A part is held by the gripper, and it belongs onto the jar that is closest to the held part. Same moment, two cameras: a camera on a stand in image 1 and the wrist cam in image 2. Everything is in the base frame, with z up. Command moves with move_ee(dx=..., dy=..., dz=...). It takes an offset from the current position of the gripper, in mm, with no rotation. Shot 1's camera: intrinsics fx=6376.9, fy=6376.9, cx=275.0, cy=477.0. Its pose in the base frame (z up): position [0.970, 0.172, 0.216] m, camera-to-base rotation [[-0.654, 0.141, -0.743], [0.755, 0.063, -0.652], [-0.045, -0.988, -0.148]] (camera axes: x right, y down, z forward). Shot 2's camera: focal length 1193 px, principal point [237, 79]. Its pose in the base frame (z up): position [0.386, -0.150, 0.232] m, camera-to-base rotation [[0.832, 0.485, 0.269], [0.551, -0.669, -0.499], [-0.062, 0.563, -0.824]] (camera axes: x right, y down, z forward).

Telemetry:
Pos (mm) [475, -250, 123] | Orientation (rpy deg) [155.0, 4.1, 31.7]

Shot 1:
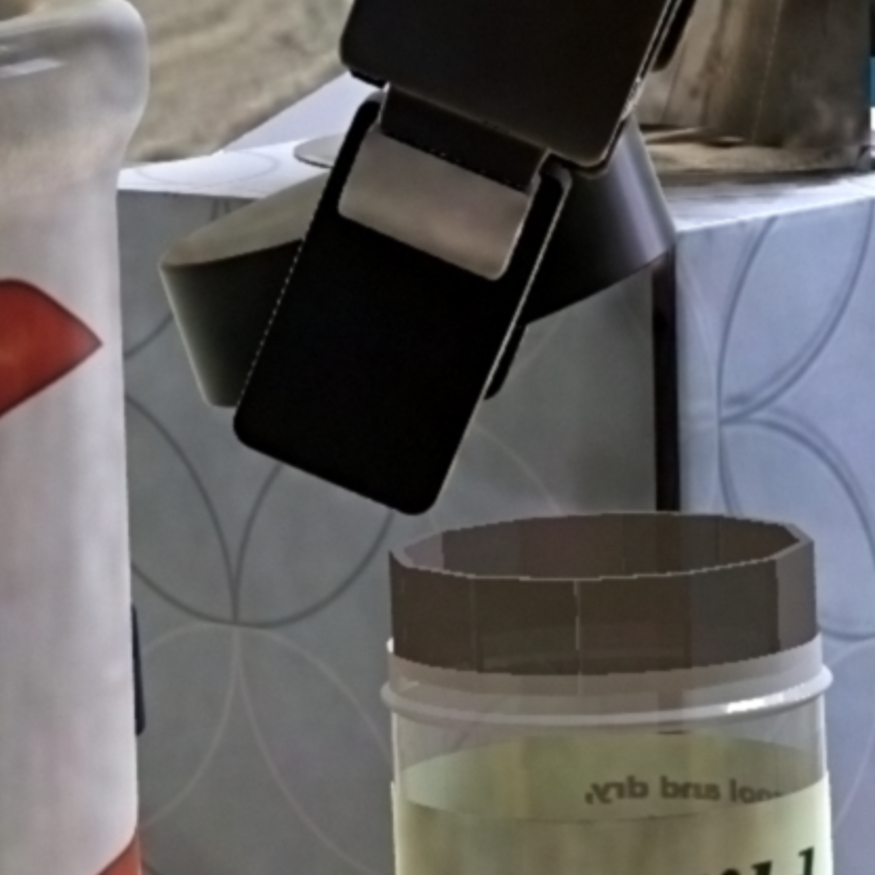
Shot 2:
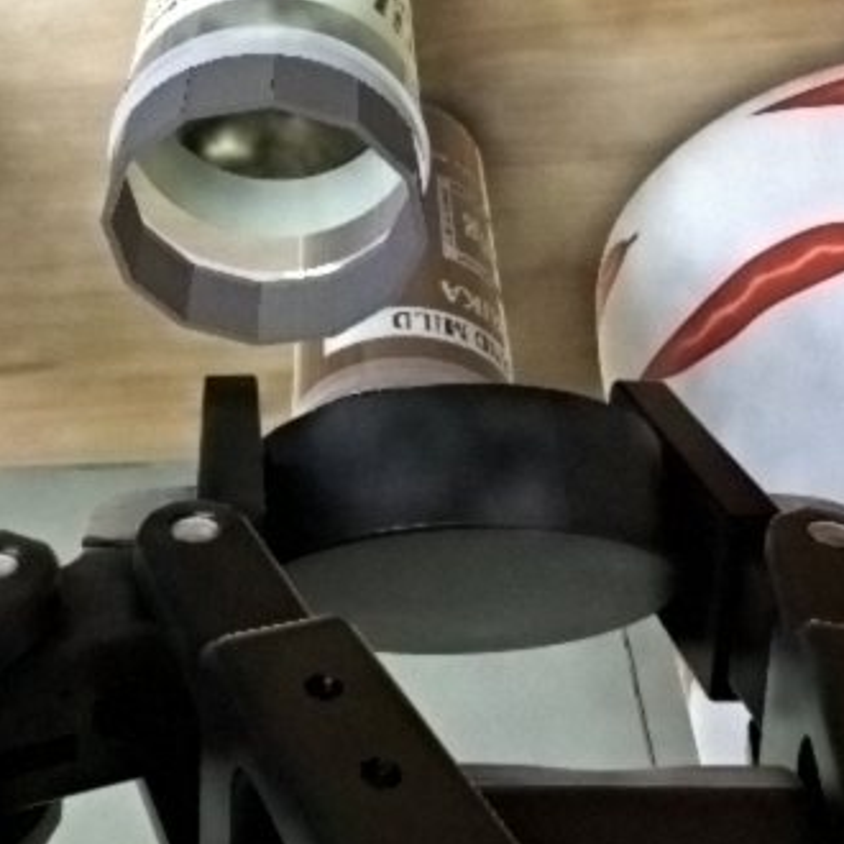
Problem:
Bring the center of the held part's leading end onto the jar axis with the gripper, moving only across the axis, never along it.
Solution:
move_ee(dx=-28, dy=-2, dz=0)
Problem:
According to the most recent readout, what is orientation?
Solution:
[155.0, 4.1, 31.7]
